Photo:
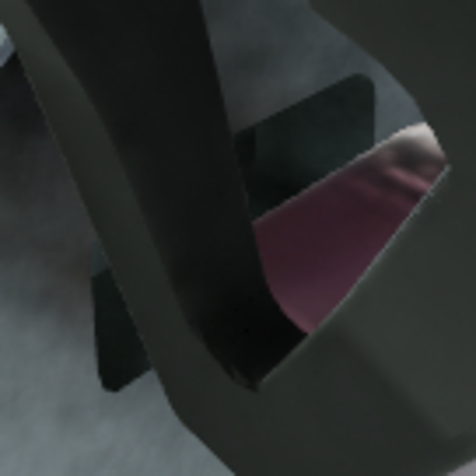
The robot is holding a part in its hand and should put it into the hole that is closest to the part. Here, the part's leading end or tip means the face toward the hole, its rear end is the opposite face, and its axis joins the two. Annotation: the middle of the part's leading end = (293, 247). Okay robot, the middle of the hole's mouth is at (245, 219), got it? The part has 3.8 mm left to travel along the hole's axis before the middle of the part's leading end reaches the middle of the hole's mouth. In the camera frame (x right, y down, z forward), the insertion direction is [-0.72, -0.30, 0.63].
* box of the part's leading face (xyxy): [154, 99, 420, 410]
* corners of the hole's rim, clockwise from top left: (87, 210), (377, 53), (371, 226), (99, 404)
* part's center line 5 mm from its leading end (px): (346, 276)
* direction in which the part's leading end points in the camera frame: [-0.73, -0.43, 0.53]
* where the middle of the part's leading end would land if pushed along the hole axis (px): (256, 232)
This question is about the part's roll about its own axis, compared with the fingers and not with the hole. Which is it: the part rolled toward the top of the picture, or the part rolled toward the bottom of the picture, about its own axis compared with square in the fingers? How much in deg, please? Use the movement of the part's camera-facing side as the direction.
9° up
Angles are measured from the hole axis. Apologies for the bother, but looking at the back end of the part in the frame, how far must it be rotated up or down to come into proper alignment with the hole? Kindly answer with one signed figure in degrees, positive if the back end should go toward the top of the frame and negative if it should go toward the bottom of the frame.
+7°
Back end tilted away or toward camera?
away
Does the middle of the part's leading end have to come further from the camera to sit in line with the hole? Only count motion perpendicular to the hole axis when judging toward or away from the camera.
no
